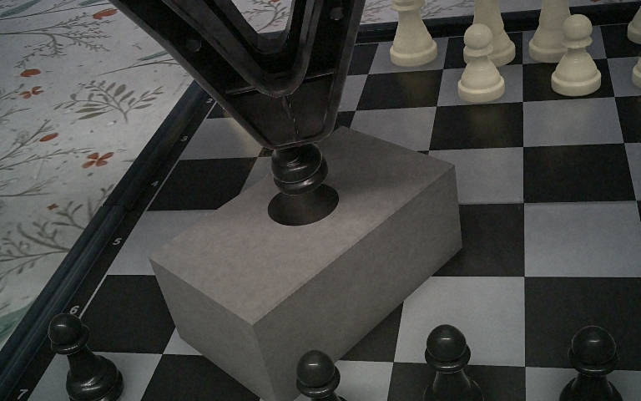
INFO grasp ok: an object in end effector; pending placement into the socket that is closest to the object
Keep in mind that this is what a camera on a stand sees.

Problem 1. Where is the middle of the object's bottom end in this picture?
[302, 177]
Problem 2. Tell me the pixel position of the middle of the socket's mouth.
[303, 203]
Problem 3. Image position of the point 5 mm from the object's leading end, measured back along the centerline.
[295, 160]
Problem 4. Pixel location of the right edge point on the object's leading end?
[328, 167]
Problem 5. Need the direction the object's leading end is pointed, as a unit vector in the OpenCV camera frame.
[0.30, 0.71, 0.63]
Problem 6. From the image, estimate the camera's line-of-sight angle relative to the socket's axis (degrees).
56
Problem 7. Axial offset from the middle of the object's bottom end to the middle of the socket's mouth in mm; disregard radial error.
7.7 mm
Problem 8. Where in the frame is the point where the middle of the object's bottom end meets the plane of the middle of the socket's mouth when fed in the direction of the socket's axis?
[309, 205]
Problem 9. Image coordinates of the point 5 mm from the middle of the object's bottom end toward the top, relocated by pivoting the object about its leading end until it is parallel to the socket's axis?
[298, 158]
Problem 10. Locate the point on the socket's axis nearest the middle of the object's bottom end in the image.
[296, 175]
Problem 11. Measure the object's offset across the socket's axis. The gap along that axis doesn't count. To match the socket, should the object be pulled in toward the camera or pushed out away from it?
Pushed out
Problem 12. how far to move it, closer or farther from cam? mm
farther, 1.2 mm
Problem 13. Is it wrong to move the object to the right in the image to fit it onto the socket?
Yes
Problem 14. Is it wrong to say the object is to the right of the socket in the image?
No
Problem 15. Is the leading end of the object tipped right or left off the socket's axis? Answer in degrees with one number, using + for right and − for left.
8
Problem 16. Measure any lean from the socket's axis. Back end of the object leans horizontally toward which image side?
Left
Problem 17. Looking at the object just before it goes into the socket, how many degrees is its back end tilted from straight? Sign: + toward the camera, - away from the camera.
+5°
